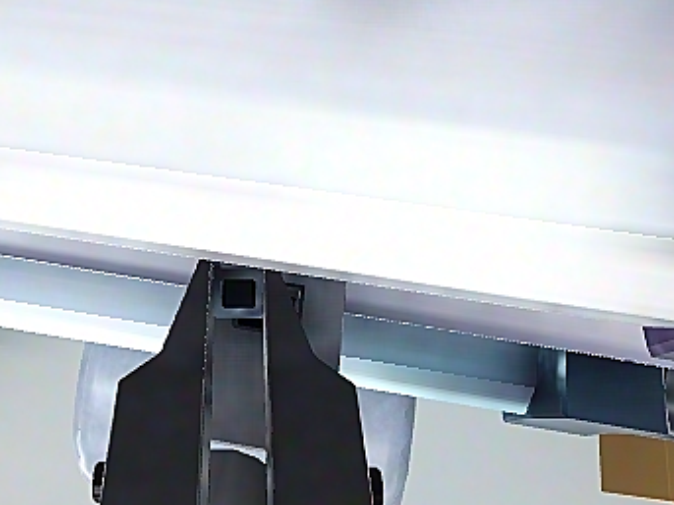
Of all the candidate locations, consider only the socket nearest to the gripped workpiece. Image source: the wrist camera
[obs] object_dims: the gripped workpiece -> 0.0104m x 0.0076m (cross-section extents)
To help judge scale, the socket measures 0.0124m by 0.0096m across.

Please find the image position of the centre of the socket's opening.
(268, 306)
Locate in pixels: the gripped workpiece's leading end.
(238, 301)
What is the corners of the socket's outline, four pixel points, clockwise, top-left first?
(242, 278), (300, 288), (295, 334), (235, 324)
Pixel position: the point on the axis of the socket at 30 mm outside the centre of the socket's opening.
(276, 277)
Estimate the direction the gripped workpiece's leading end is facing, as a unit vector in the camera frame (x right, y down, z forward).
[0.03, 0.68, 0.74]
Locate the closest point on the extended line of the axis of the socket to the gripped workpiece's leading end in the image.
(271, 296)
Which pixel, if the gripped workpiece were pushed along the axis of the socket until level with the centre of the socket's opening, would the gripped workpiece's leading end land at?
(238, 310)
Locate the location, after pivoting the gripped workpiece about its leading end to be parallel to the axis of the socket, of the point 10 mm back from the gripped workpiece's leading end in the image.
(239, 291)
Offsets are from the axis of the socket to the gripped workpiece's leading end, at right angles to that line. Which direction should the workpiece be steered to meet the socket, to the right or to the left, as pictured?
It should be steered to the right.
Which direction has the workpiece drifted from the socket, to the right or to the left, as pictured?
It has drifted to the left.
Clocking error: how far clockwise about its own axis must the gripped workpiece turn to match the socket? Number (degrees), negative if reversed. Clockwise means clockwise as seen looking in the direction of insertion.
9
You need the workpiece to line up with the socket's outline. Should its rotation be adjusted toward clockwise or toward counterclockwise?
It should be adjusted toward clockwise.
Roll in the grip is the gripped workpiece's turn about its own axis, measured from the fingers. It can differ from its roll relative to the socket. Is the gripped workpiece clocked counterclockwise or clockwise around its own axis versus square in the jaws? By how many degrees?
0 deg
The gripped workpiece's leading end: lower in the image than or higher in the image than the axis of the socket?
lower
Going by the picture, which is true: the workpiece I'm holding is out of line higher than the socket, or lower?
lower
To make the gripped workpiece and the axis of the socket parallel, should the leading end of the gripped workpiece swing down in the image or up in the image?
up
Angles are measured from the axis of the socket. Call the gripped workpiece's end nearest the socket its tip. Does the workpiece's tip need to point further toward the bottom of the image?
No
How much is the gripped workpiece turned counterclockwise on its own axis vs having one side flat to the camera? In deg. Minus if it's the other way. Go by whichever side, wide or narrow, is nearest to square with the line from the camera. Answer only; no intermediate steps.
-1
